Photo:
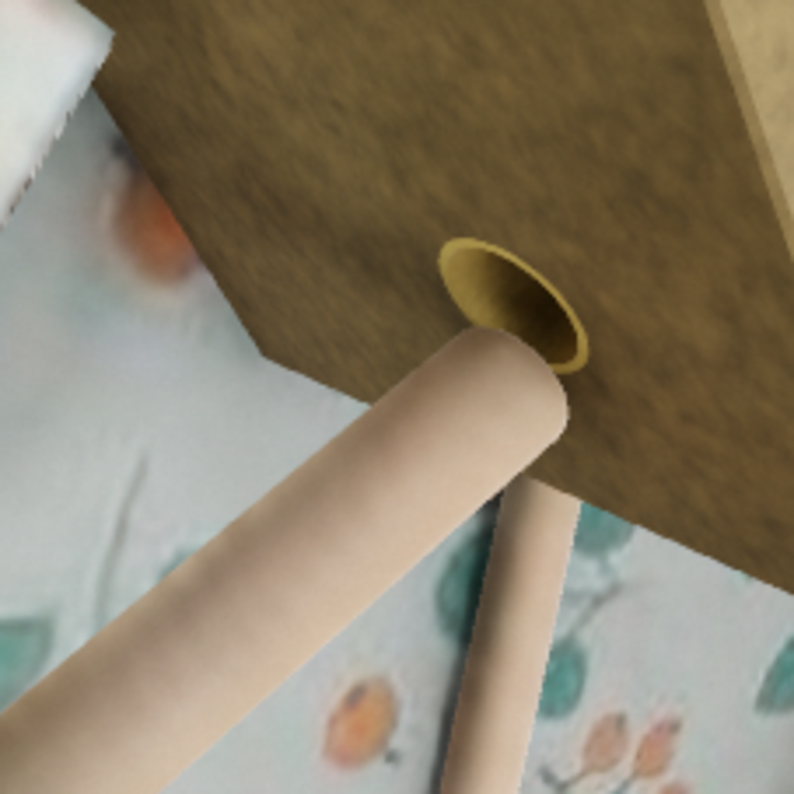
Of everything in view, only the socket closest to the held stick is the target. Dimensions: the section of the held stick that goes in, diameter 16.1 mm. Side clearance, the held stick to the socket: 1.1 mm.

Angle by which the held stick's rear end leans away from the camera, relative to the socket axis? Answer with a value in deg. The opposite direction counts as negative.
-0.7
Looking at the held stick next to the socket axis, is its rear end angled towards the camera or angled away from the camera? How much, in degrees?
Towards, 0.7°
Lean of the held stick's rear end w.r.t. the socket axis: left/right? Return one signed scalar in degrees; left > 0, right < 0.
+5.5
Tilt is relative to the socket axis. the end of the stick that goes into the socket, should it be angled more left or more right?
left
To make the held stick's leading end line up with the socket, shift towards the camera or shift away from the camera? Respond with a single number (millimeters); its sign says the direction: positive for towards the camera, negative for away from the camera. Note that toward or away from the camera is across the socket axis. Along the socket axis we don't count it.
+3.9
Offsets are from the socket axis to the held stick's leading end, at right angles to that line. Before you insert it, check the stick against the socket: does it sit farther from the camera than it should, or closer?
Farther
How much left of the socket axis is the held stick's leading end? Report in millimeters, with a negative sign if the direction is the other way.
-6.3
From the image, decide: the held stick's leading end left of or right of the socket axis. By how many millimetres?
Right, 6.3 mm
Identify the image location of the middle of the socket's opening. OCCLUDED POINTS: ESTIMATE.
(510, 306)
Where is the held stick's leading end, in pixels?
(531, 364)
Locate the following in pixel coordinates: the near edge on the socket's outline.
(535, 277)
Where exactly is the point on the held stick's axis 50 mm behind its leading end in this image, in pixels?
(210, 639)
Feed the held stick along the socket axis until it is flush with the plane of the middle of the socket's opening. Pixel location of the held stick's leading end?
(541, 353)
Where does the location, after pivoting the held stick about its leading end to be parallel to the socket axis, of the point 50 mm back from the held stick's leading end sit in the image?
(240, 675)
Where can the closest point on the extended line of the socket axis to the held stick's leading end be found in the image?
(499, 317)
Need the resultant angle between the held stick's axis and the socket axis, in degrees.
5.6°
